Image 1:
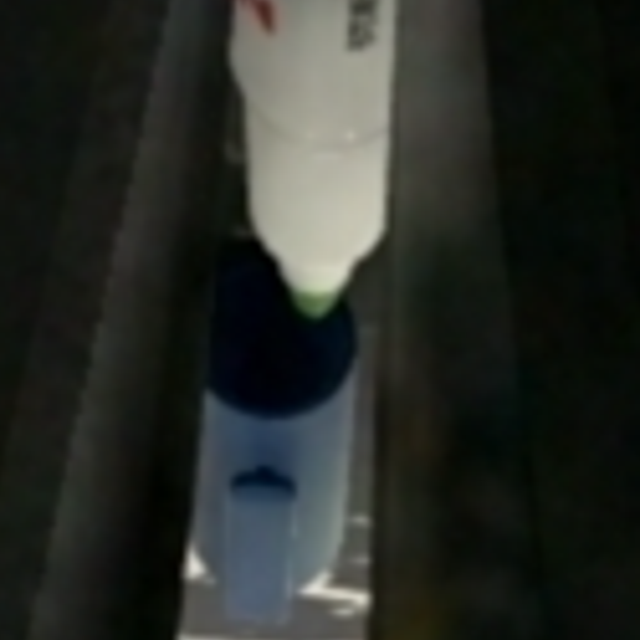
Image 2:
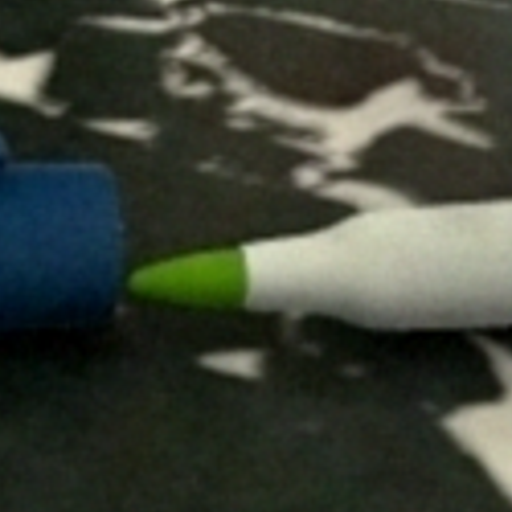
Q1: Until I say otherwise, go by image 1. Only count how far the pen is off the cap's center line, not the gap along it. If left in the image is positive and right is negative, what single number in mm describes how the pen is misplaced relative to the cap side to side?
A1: -2.4 mm

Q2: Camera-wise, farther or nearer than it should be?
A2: Farther

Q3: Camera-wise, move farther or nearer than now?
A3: Nearer
